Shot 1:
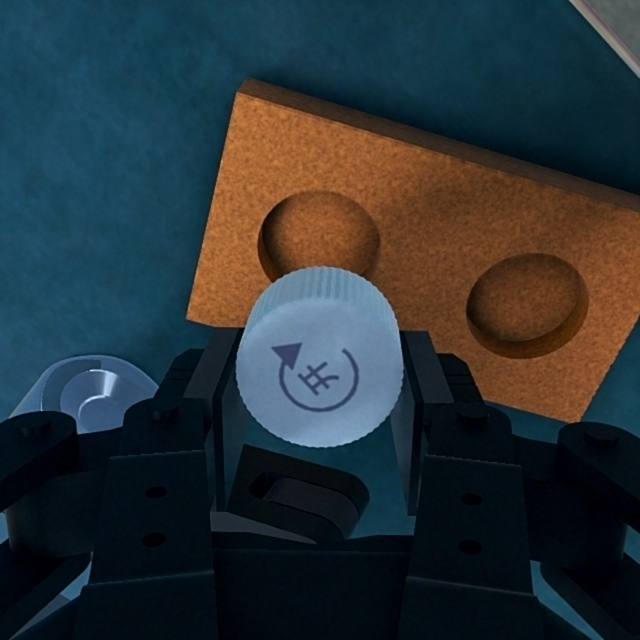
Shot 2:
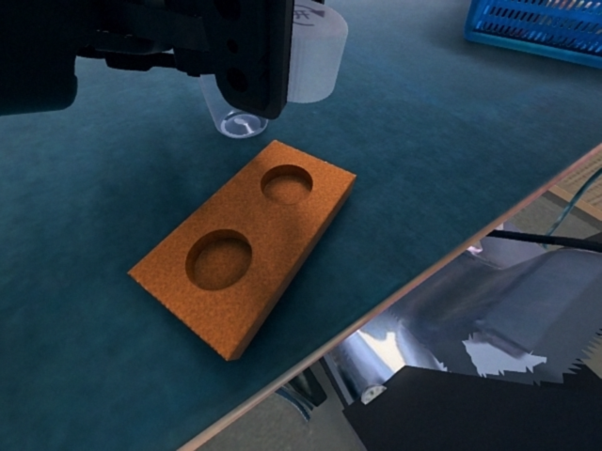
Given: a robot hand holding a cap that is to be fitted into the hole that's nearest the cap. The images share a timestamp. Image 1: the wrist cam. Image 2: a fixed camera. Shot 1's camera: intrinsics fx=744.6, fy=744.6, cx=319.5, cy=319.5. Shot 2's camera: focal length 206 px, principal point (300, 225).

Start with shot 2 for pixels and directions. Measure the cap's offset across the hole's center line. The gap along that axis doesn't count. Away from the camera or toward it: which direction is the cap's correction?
Away from the camera.
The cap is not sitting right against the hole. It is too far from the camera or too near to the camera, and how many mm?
Too near to the camera, by 7 mm.
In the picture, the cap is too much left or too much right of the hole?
Too much right
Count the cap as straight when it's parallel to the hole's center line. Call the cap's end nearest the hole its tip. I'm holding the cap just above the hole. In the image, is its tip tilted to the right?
No
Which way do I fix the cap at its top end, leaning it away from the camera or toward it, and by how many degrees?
Away from the camera, 4°
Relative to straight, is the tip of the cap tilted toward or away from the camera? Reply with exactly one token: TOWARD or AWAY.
AWAY
